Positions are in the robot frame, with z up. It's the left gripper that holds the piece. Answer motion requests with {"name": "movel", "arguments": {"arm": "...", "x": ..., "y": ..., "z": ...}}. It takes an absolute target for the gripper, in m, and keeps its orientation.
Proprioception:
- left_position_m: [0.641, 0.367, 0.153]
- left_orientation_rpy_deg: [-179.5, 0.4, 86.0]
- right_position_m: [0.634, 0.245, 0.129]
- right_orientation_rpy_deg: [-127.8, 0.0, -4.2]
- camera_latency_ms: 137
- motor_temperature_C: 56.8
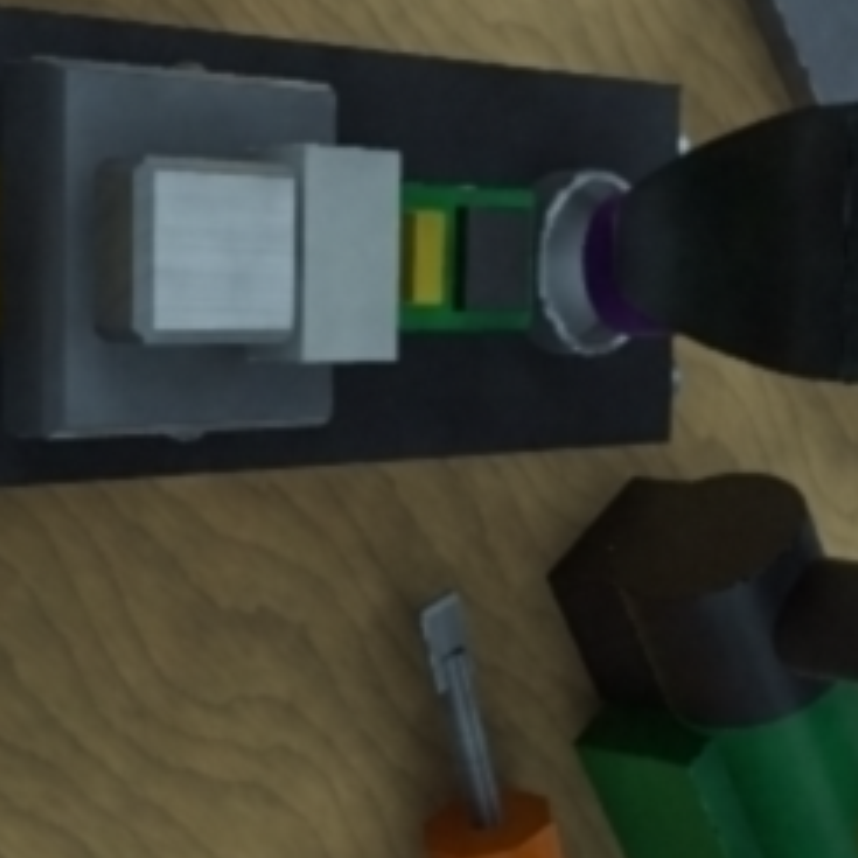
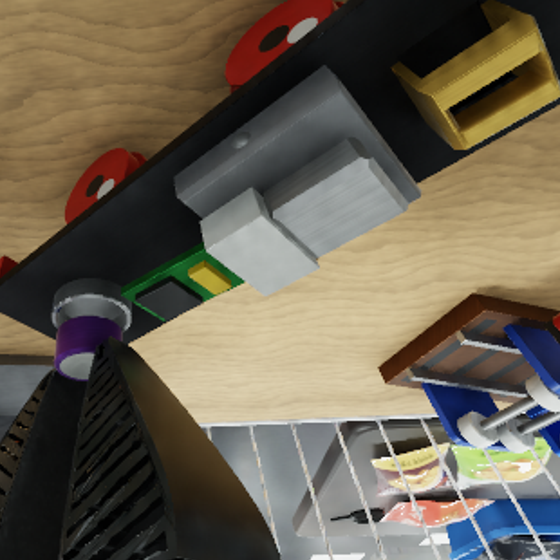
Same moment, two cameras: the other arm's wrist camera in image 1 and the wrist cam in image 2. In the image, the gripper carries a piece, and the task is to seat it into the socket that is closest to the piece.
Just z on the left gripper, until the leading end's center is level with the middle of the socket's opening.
{"name": "movel", "arguments": {"arm": "left", "x": 0.641, "y": 0.367, "z": 0.149}}
